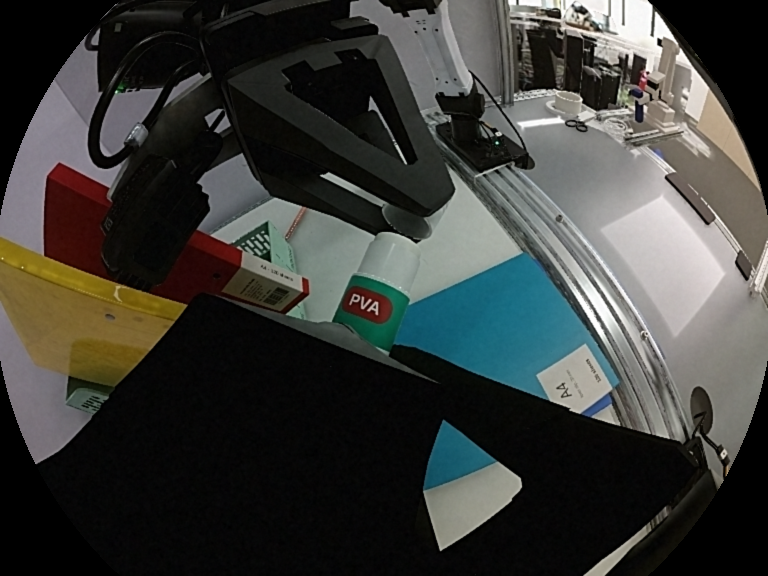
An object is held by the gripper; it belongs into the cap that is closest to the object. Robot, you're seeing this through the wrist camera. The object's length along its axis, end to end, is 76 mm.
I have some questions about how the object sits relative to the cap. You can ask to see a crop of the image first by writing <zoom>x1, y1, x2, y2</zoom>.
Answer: <zoom>290, 150, 510, 370</zoom>
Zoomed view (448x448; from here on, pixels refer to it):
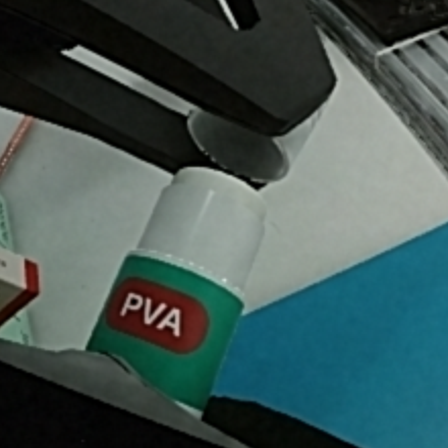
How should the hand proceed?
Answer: Swing the object's back end 9° to the left and 3° nearer to the camera, pivoting on its leading end. Shift the object 1.9 mm to the left and 2.3 mm further from the camera. Then guide it straight in.
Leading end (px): (221, 191)
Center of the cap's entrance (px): (236, 145)
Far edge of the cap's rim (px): (224, 166)
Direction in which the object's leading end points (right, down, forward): [0.37, -0.90, 0.22]
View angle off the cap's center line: 59°
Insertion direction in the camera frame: [0.50, -0.82, 0.28]
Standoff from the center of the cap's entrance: 10.0 mm
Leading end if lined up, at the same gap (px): (208, 190)
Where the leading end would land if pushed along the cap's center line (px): (250, 145)
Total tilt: 9°
